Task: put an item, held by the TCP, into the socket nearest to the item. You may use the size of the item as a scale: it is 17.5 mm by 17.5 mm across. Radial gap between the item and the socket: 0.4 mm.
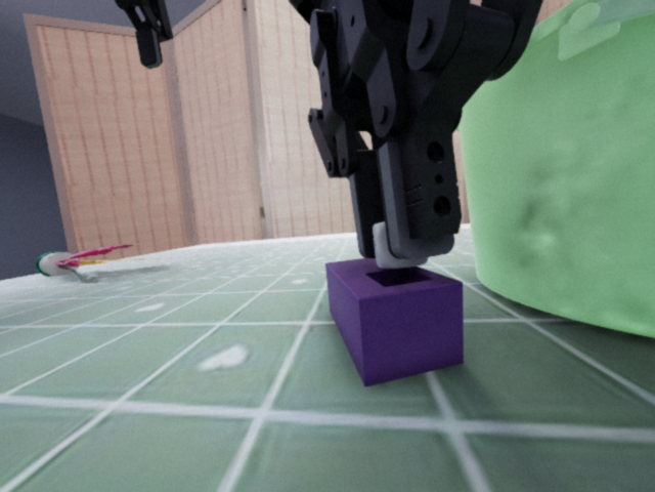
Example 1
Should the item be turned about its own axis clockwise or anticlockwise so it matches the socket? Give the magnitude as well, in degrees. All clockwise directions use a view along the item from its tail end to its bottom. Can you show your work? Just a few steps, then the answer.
Across its bottom, its midline runs from x=378, y=268 to x=423, y=263
Matched to the socket, that would run from x=380, y=268 to x=420, y=262
So it's rolled about 17° clockwise
Final answer: anticlockwise, 17°
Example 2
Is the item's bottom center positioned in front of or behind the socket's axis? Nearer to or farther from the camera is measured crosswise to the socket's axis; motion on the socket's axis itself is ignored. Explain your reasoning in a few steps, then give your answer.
Bottom at x=400, y=265, socket at x=396, y=276
Gap along the axis ≈ 2.4 mm
Pushed straight in, it lands at x=400, y=271
Its miss has a component of 4.6 px away from the viewer
Scale that way ≈ 0.72 px/mm
Offset = 4.6 / 0.72 = 6.4 mm
Final answer: behind
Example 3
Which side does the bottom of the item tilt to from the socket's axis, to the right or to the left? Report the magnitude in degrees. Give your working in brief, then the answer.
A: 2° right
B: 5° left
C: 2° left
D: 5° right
Bottom at x=400, y=265
10 mm back along its center line: x=397, y=240
If it were straight, that would be at x=399, y=240
The difference has a component of 2.1 px to the left
At about 2.7 px/mm, that's 2.1 / 2.7 = 0.8 mm
Its tail end leans asin(0.8 / 10) = 5° that way, so its bottom points to the right
Final answer: D
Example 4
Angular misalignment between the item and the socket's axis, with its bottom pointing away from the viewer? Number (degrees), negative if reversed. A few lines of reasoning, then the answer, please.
If it were straight, the item would be seen about 76° from end-on
It's seen about 83° from end-on
Its tail end leans 83 - 76 = 7° away from the viewer, so its bottom points toward the viewer
Final answer: -7
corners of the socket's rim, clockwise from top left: x=364, y=273, x=405, y=267, x=435, y=279, x=384, y=287
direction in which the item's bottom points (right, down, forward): [0.12, 0.99, -0.01]
